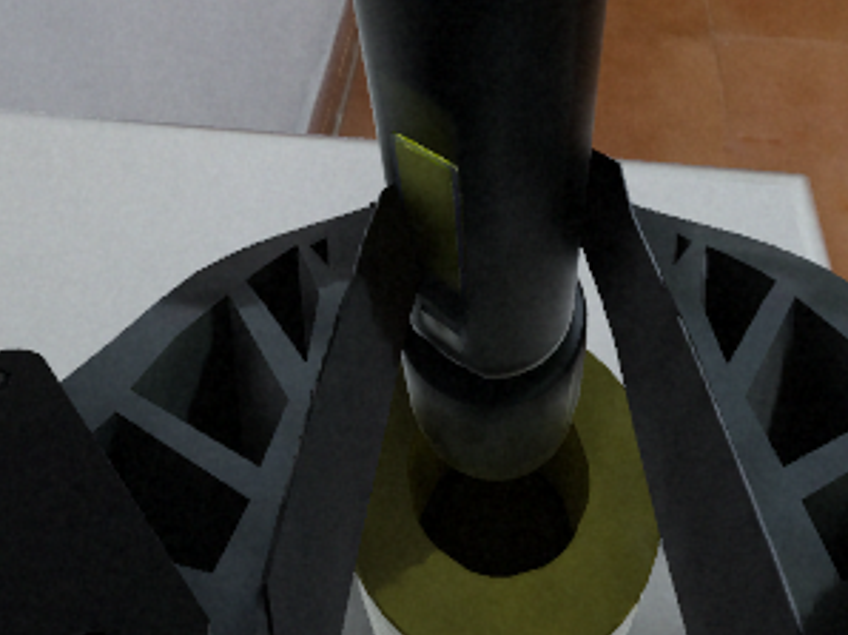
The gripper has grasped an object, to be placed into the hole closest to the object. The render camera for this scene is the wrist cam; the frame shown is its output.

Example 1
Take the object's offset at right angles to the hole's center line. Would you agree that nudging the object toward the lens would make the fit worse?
No
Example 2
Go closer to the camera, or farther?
Closer.
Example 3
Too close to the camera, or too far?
Too far.
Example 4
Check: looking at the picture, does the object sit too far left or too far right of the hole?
Too far left
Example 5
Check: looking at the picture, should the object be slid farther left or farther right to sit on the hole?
Farther right
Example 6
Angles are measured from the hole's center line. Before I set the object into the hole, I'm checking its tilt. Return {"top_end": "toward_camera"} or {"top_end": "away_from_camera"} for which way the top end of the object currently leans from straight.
{"top_end": "toward_camera"}
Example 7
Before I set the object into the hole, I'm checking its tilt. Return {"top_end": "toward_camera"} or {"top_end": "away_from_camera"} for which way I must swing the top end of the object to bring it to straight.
{"top_end": "away_from_camera"}
